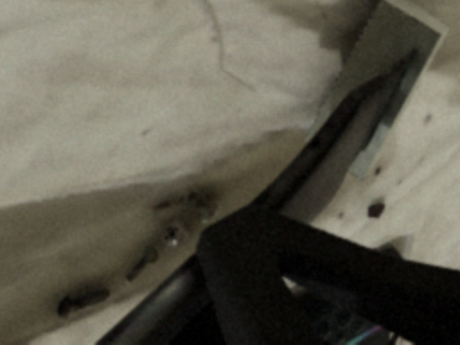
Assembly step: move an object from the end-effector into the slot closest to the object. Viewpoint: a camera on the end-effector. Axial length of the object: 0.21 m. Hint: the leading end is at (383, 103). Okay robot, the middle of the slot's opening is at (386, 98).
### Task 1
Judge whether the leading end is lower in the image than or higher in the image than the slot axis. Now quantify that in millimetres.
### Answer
0.2 mm lower

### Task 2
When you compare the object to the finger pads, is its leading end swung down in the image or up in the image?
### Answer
Up

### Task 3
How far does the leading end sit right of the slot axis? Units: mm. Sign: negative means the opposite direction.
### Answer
0.7

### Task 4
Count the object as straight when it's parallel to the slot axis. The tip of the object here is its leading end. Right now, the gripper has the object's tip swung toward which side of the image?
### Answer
Right

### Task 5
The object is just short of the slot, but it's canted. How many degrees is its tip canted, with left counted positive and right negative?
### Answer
-8°

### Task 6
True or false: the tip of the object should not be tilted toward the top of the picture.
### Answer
True

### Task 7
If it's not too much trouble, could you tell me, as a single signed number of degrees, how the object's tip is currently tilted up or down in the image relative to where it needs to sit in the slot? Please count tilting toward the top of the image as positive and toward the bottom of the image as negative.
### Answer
+8°

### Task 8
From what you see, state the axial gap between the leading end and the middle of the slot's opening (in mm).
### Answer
8.0
